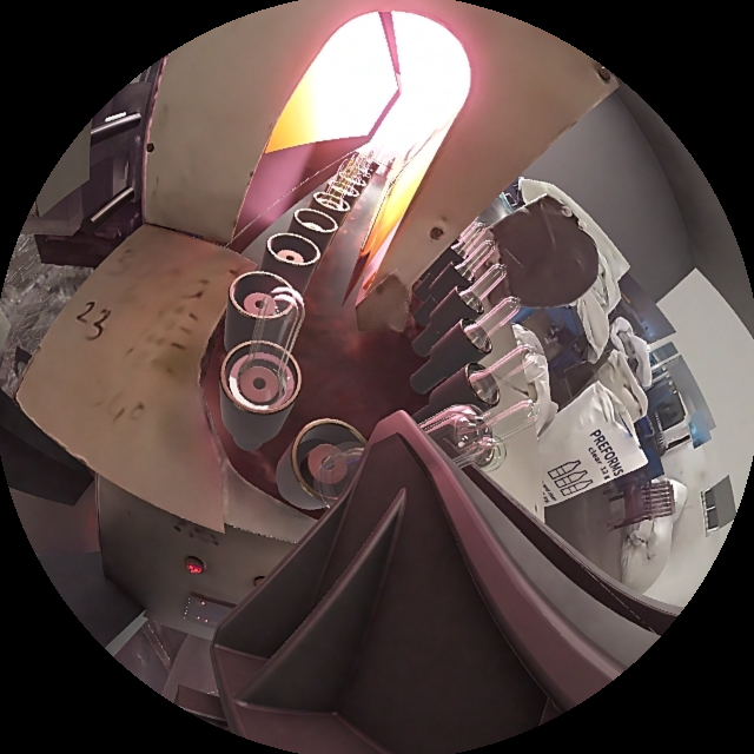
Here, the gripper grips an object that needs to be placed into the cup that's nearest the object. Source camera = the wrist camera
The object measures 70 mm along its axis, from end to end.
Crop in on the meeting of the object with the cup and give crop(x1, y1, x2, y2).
crop(230, 330, 570, 670)
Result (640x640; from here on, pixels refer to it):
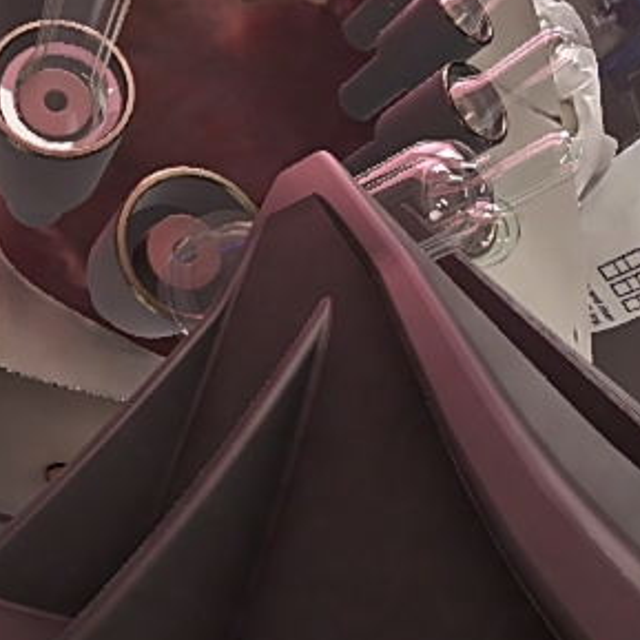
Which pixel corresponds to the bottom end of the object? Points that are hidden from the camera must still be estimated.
[210, 297]
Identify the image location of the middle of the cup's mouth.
[197, 243]
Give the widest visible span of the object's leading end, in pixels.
114 px
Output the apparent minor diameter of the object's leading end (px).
96 px
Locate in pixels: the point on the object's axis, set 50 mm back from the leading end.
[381, 223]
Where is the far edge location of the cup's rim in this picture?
[253, 215]
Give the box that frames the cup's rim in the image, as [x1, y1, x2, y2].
[127, 175, 263, 314]
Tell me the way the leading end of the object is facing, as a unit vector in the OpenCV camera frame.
[-0.59, 0.51, 0.62]
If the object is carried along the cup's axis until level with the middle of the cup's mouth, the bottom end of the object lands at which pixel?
[203, 299]
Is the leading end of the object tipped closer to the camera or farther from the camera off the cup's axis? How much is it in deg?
closer, 9.0 deg
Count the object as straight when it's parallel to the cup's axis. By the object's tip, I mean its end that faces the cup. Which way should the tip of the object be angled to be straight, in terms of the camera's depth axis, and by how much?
Away from the camera, 9.0°
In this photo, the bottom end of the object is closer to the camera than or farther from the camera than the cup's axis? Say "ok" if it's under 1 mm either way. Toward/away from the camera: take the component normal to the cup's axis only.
closer
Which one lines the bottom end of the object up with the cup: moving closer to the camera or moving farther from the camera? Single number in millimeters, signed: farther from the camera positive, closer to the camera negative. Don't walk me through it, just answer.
5.7
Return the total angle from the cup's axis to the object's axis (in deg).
9.1 deg
